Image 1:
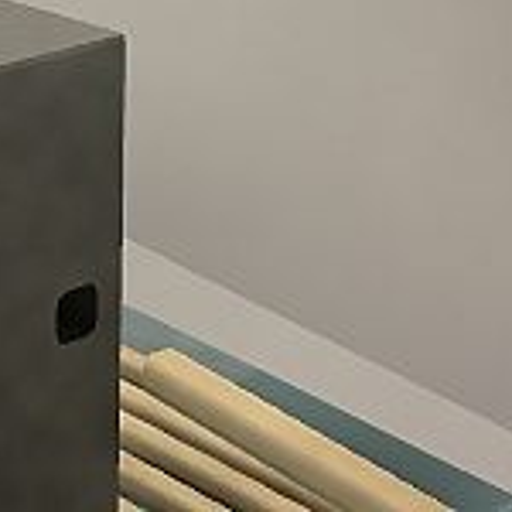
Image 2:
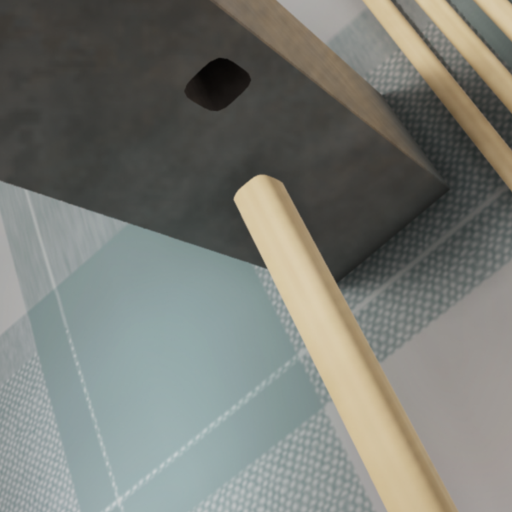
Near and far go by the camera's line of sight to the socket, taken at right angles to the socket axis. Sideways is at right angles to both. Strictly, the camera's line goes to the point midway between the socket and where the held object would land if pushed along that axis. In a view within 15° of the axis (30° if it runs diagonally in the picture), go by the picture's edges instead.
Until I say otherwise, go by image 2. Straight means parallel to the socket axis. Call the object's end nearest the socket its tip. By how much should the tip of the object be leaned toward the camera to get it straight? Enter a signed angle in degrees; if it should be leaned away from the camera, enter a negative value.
-4°
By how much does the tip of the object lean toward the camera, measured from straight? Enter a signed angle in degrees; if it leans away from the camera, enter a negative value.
4°
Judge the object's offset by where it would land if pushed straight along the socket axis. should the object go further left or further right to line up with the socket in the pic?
further right
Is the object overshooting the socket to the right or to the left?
left
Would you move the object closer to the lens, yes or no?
Yes
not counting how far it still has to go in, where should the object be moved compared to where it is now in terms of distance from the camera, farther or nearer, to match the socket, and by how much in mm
nearer, 2 mm
